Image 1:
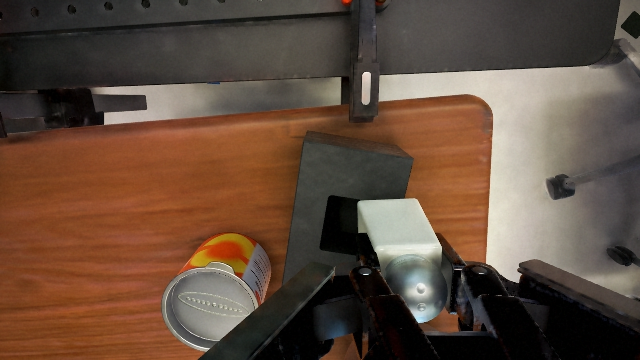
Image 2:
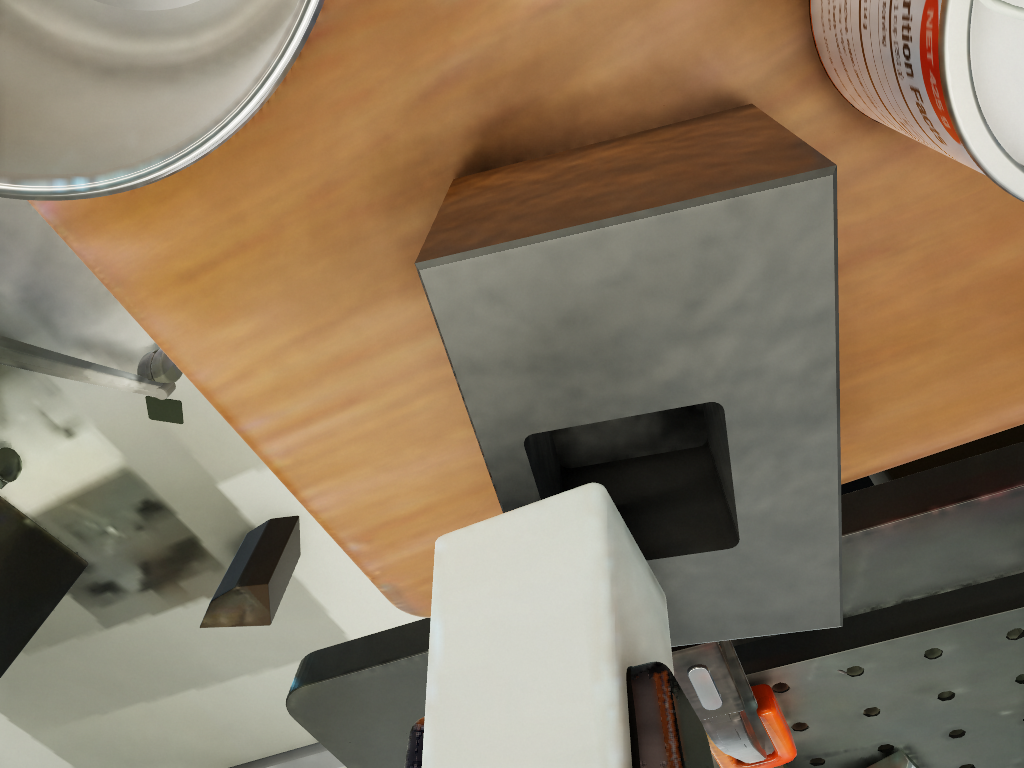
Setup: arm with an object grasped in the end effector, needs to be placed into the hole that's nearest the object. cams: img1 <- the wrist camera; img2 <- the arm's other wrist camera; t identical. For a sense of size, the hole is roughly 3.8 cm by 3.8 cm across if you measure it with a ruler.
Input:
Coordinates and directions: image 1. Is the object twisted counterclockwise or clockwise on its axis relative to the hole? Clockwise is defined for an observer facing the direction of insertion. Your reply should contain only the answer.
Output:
Counterclockwise
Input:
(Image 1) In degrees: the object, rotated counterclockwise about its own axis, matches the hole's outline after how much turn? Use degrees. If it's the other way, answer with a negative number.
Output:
-12
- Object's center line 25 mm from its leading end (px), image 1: [395, 244]
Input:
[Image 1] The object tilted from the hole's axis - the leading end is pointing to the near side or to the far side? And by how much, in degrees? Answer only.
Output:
1° to the far side
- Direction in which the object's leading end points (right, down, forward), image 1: [0.03, -0.25, 0.97]
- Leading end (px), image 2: [552, 567]
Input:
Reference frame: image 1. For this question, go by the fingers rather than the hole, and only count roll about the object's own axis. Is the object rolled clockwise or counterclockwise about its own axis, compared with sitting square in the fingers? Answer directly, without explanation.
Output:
Counterclockwise
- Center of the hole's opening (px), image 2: [635, 494]
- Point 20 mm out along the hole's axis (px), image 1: [356, 241]
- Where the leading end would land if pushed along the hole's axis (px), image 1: [384, 221]
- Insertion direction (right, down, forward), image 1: [0.01, -0.26, 0.97]
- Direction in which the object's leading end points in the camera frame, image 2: [0.03, -0.54, 0.84]
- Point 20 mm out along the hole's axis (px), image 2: [647, 569]
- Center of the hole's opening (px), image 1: [353, 227]
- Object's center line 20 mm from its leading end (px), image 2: [555, 654]
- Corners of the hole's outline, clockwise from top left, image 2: [520, 436], [723, 399], [740, 547], [563, 572]
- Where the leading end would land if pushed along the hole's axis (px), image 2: [552, 534]
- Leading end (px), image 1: [387, 226]
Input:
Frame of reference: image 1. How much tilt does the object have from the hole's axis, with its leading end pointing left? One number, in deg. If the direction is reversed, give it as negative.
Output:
-1
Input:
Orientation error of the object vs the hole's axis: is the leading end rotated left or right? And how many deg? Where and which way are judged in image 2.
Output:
1° left
